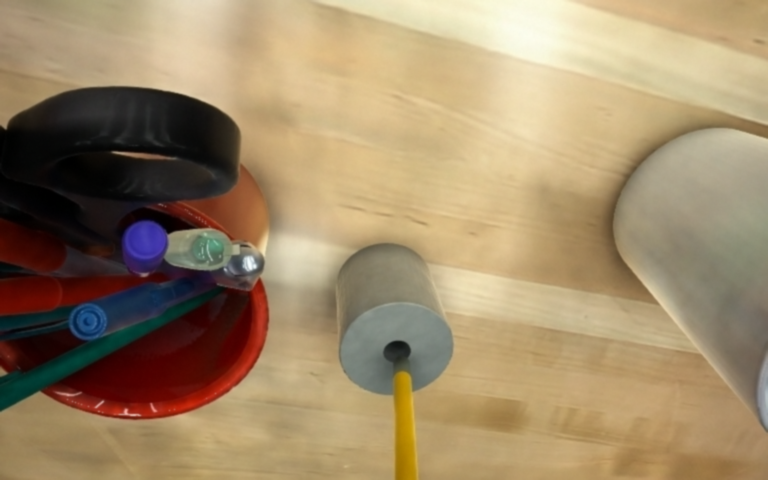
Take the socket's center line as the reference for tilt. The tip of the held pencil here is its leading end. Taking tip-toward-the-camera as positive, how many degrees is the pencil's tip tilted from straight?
-12 degrees
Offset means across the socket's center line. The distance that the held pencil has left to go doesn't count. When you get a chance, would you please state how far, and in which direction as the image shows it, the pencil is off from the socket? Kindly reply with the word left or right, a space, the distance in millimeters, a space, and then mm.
right 1.1 mm
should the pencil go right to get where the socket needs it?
no
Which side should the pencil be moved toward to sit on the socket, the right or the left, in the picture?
left
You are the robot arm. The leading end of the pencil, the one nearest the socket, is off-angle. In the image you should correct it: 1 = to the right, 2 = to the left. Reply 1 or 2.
2
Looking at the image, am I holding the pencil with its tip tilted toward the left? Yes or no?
No
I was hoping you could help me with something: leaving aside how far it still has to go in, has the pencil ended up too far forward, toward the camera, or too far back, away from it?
back
